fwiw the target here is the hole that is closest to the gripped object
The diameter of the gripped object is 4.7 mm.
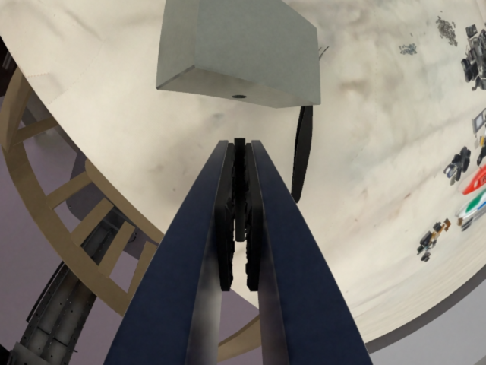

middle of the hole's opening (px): (239, 96)
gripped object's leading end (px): (239, 138)
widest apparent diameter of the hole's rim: 15 px
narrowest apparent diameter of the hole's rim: 3 px
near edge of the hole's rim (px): (239, 95)
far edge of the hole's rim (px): (239, 98)
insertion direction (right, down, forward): [0.01, -0.98, -0.18]
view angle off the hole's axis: 78 degrees
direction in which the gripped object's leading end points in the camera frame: [0.00, -0.98, -0.17]
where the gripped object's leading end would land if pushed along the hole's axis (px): (240, 100)
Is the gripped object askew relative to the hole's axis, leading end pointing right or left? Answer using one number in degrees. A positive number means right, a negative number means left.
-1
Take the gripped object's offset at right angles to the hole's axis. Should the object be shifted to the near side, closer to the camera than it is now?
Yes
